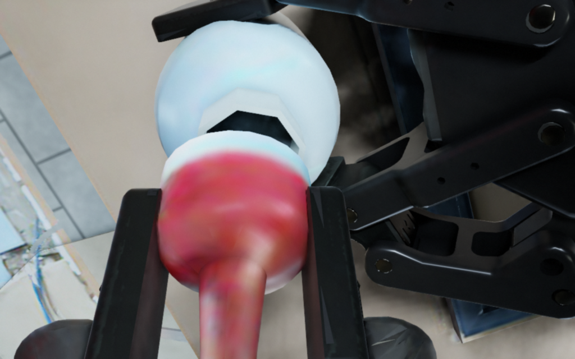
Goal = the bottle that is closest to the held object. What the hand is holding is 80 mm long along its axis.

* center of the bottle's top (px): [248, 159]
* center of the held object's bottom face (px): [237, 184]
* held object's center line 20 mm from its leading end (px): [233, 262]
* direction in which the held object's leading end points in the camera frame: [-0.03, -0.71, 0.70]
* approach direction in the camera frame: [-0.07, -0.39, 0.92]
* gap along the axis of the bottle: 7.8 mm
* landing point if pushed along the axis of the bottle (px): [237, 170]
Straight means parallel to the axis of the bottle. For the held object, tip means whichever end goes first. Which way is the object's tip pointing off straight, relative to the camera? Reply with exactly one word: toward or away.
toward
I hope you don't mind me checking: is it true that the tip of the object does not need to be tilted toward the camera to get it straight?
Yes
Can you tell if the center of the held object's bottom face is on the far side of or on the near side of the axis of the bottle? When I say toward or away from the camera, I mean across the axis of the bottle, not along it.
far side
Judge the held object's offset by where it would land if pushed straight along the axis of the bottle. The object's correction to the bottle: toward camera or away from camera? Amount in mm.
Toward camera, 2.8 mm.
